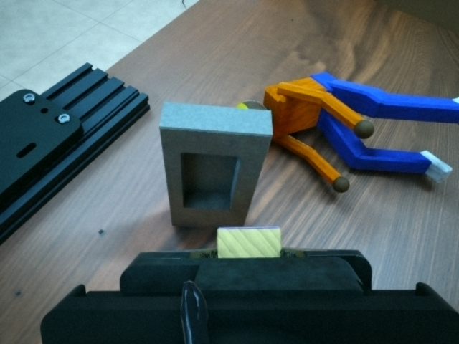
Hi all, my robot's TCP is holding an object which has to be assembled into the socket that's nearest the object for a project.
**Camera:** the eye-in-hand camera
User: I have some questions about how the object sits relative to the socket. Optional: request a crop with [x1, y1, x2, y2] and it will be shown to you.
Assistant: [110, 104, 350, 344]
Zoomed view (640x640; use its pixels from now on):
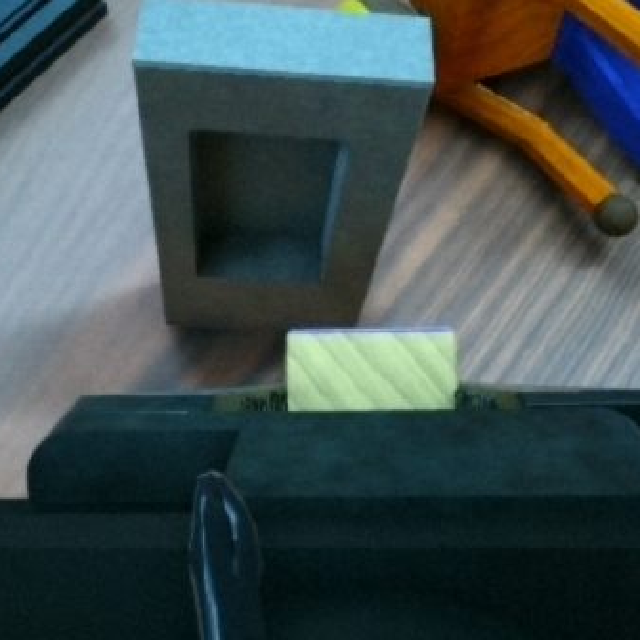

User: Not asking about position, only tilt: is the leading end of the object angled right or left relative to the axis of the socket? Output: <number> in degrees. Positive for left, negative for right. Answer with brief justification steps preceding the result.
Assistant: Leading end at (373, 366)
10 mm back along its center line: (374, 413)
If it were straight, that would be at (374, 411)
The difference has a component of 0.8 px right
At about 4.7 px/mm, that's 0.8 / 4.7 = 0.2 mm
Its tail end leans asin(0.2 / 10) = 1° that way, so its leading end points left
So: 1

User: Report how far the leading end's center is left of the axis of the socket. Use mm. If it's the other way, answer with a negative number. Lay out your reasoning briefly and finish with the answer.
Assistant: Leading end at (373, 366), socket at (263, 216)
Gap along the axis ≈ 32.6 mm
Pushed straight in, it lands at (371, 236)
Its miss has a component of 108.9 px right
Scale that way ≈ 4.25 px/mm
Offset = 108.9 / 4.25 = 25.6 mm
So: -25.6

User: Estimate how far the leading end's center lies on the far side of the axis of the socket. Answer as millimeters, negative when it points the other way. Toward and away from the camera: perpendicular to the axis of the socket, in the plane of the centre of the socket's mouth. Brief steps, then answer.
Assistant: Leading end at (373, 366), socket at (263, 216)
Gap along the axis ≈ 32.6 mm
Pushed straight in, it lands at (371, 236)
Its miss has a component of 16.8 px farther from the camera
Scale that way ≈ 2.15 px/mm
Offset = 16.8 / 2.15 = 7.8 mm
So: 7.8

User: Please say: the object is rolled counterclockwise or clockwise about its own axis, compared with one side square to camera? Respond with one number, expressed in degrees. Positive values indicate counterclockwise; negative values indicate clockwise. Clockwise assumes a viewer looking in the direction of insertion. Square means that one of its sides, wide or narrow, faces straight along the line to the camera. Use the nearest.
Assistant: 1

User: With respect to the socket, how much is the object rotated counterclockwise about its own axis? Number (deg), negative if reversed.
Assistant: 10

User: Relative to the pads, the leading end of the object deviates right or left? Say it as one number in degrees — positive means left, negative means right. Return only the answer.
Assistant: 0

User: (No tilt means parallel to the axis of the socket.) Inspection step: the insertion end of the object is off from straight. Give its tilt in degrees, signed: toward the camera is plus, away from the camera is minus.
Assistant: 8°

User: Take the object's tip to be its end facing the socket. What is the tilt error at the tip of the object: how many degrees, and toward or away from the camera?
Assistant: 8° toward the camera
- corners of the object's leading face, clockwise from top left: (285, 328), (455, 325), (440, 394), (314, 396)
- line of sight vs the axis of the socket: 59°
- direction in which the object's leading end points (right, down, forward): [0.00, -0.91, 0.42]
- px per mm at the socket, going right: 4.3
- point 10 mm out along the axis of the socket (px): (261, 255)
